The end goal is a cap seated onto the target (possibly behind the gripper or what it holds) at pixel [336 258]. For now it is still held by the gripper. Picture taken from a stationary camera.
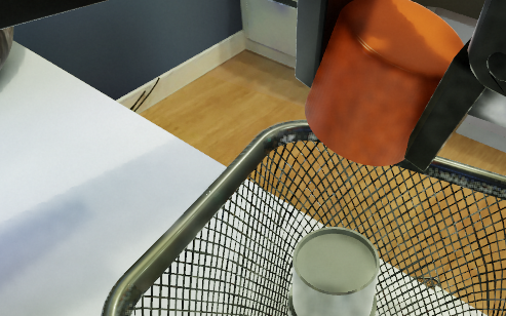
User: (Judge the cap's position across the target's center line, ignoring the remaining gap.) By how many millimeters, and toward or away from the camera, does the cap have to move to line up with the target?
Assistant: 10.3 mm toward the camera.

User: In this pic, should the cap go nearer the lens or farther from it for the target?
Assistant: Nearer

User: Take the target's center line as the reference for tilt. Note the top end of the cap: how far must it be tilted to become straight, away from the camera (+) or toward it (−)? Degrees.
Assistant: 7°

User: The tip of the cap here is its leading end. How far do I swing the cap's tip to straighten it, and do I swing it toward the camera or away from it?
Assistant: 7°, toward the camera

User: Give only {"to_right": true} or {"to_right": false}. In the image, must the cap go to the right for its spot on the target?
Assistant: {"to_right": false}

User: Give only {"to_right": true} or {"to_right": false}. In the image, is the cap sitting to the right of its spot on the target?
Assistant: {"to_right": true}

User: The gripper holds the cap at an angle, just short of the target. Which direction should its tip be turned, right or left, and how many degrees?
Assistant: Right, 16 degrees
